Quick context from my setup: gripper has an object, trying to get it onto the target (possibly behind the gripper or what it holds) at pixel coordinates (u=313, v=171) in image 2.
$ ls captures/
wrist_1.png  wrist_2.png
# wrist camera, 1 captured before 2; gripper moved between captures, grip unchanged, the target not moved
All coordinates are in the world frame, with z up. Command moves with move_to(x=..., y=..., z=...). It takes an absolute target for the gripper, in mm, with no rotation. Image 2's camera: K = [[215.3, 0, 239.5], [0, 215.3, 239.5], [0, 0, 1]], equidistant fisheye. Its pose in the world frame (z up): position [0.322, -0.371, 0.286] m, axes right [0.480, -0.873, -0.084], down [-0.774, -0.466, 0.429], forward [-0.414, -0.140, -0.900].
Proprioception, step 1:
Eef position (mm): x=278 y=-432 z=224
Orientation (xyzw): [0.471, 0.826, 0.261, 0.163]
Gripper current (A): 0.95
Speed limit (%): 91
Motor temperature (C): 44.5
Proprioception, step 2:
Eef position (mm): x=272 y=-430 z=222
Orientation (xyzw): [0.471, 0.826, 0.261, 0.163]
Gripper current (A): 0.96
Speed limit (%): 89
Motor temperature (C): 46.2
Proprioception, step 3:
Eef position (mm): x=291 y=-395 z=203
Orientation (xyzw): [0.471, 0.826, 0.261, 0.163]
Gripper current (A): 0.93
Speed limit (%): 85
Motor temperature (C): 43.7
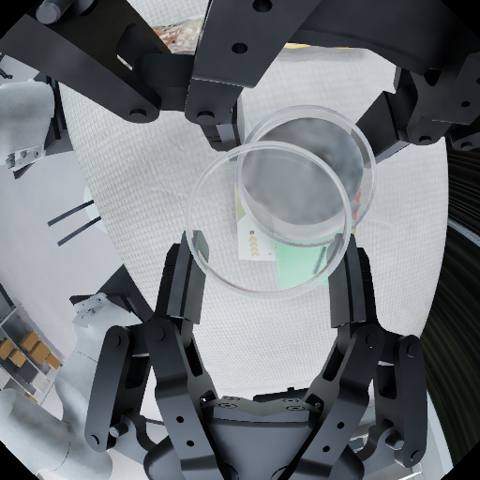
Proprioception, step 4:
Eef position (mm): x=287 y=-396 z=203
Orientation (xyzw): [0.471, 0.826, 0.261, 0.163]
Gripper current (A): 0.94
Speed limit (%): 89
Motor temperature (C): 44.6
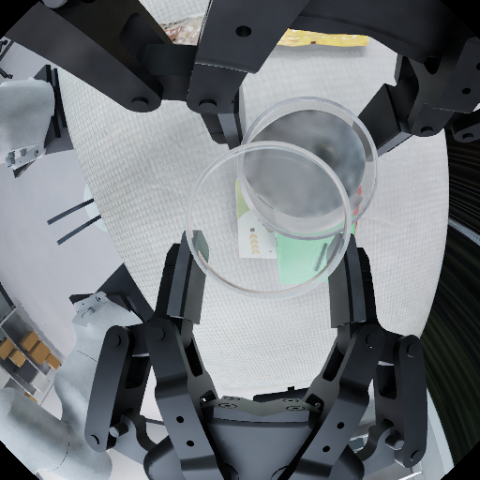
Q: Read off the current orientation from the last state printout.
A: [0.471, 0.826, 0.261, 0.163]
